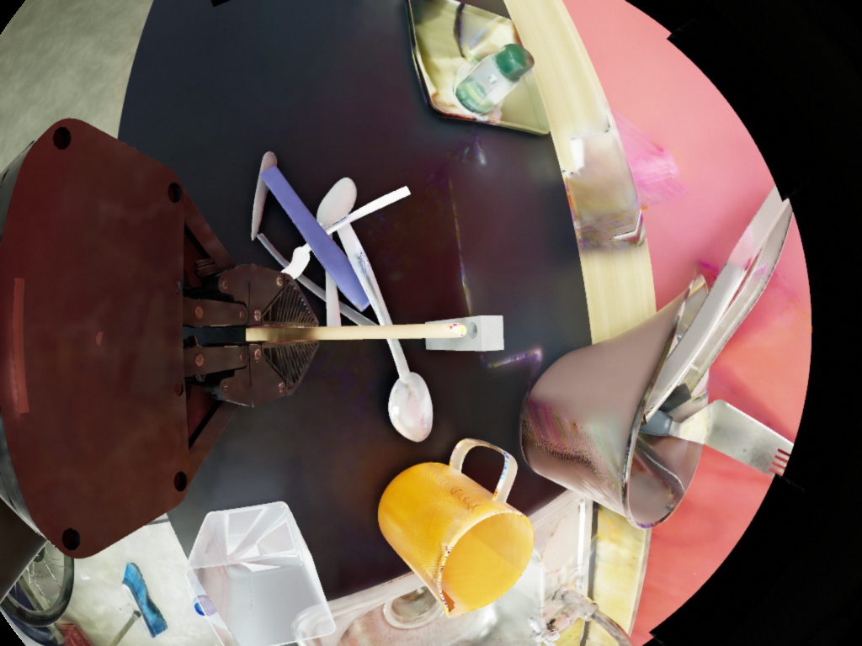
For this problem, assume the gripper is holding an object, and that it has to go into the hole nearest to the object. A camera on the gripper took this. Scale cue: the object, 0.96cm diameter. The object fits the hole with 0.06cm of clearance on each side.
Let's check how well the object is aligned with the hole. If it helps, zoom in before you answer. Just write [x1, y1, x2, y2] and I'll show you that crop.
[400, 270, 500, 370]
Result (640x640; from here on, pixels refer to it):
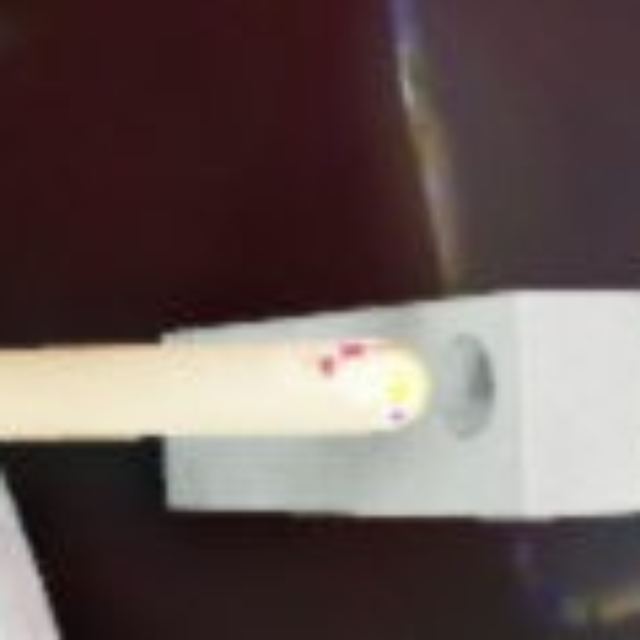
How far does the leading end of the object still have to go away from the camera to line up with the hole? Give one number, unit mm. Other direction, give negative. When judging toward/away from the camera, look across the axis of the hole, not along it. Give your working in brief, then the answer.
Leading end at [422, 384], hole at [464, 386]
Gap along the axis ≈ 0.2 mm
Pushed straight in, it lands at [423, 384]
Its miss has a component of 40.7 px away from the camera
Scale that way ≈ 5.41 px/mm
Offset = 40.7 / 5.41 = 7.5 mm
Answer: -7.5
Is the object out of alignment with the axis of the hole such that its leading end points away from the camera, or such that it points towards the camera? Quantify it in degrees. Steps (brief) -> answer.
If it were straight, the object would be seen about 57° from end-on
It's seen about 60° from end-on
Its rear end leans 60 - 57 = 3° away from the camera, so its leading end points towards the camera
Answer: towards, 3°
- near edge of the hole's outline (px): [494, 385]
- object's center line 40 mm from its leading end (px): [60, 393]
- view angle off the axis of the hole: 56°
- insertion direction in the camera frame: [0.89, -0.01, 0.46]
